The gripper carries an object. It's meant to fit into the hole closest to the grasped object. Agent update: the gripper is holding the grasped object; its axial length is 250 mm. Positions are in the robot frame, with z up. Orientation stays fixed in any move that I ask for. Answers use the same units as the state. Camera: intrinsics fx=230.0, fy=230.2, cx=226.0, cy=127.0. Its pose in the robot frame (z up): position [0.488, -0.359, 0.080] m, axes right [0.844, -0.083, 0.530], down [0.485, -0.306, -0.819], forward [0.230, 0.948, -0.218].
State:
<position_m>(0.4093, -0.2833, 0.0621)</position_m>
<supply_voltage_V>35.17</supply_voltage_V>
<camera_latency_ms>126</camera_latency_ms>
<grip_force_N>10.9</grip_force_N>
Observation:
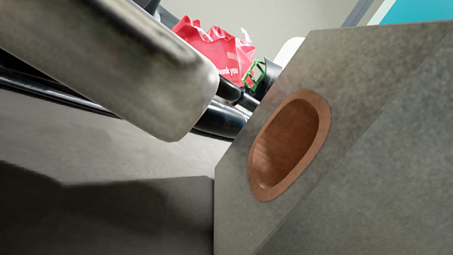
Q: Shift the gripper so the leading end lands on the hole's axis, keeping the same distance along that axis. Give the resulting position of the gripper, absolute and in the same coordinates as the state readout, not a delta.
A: (0.4093, -0.2843, 0.0674)

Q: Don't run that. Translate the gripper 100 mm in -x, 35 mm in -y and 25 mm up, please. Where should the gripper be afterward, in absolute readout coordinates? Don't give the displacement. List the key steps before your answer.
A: Now at (0.4093, -0.2833, 0.0621)
Move by (-0.1000, -0.0350, 0.0250)
x: 0.4093 - 0.1000 = 0.3093
y: -0.2833 - 0.0350 = -0.3183
z: 0.0621 + 0.0250 = 0.0871
Final answer: (0.3093, -0.3183, 0.0871)
